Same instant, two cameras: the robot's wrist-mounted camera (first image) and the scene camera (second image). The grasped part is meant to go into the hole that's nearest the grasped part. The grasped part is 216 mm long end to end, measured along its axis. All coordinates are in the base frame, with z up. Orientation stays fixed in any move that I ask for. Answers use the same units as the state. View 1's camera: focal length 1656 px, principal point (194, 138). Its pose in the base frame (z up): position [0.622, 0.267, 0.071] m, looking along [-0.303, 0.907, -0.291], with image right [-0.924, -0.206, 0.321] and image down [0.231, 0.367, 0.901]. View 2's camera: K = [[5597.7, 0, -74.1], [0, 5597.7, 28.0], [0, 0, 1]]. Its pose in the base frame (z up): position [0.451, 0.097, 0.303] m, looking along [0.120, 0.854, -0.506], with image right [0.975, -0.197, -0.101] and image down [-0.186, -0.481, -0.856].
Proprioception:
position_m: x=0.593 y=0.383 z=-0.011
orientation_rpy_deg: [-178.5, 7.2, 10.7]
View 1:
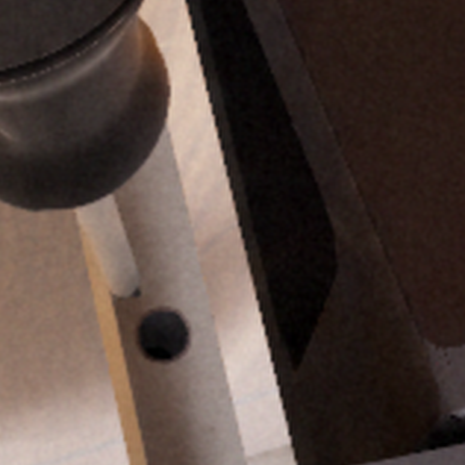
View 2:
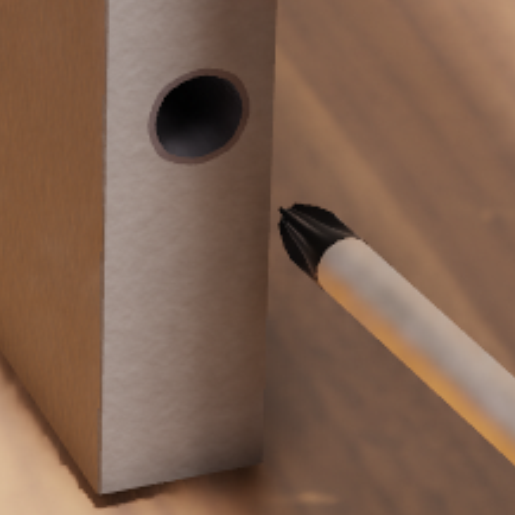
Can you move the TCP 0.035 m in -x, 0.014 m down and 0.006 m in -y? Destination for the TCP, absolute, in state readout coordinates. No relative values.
x=0.558 y=0.377 z=-0.025
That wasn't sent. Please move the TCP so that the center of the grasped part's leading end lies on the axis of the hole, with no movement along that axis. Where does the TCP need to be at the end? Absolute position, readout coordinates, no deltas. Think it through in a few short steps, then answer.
Now at x=0.593 y=0.383 z=-0.011
Move by x=-0.005 y=-0.001 z=0.008
x: 0.593 - 0.005 = 0.588
y: 0.383 - 0.001 = 0.382
z: -0.011 + 0.008 = -0.003
Answer: x=0.588 y=0.382 z=-0.003
